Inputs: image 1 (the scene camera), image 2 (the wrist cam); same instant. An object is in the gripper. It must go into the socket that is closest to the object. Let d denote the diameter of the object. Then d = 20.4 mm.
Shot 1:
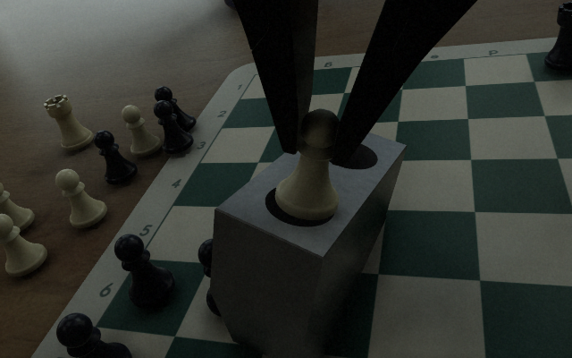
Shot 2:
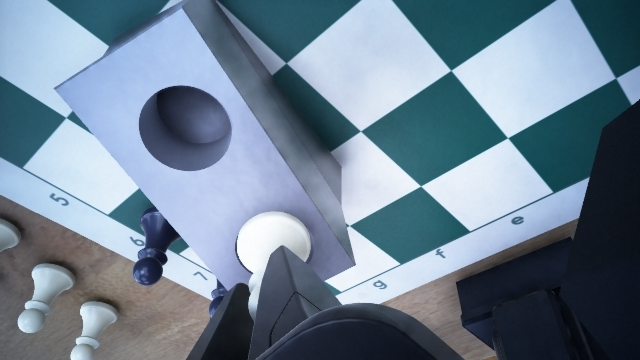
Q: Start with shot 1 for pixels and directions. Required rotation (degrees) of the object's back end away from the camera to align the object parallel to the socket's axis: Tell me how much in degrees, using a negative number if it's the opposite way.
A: 0
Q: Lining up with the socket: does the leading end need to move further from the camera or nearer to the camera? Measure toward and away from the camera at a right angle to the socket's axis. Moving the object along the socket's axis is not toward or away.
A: nearer
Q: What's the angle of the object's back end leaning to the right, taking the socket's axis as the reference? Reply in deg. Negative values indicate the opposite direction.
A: 0
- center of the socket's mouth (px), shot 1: (300, 204)
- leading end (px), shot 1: (306, 202)
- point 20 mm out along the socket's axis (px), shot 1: (310, 150)
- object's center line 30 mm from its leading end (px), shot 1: (322, 118)
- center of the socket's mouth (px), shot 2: (274, 248)
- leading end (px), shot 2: (274, 241)
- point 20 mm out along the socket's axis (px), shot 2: (274, 293)
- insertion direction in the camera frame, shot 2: [-0.08, -0.44, 0.89]
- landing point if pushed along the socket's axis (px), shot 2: (274, 241)
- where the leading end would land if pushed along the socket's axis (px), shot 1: (306, 202)
